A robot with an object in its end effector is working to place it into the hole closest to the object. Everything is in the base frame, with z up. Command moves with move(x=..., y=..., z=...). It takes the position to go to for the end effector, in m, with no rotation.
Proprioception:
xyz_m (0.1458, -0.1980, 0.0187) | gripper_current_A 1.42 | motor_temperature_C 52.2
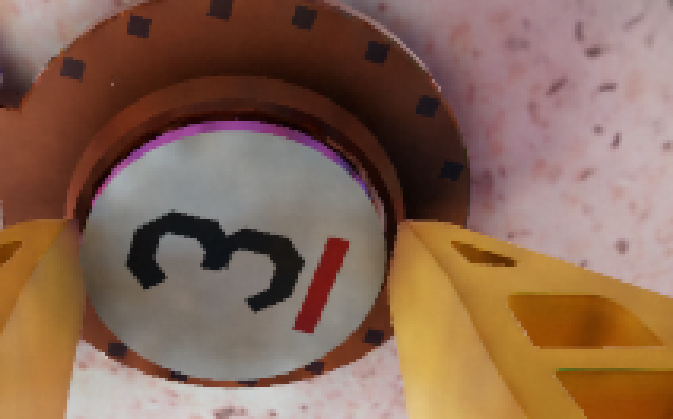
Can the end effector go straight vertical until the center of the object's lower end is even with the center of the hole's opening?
move(x=0.1458, y=-0.1980, z=0.0138)
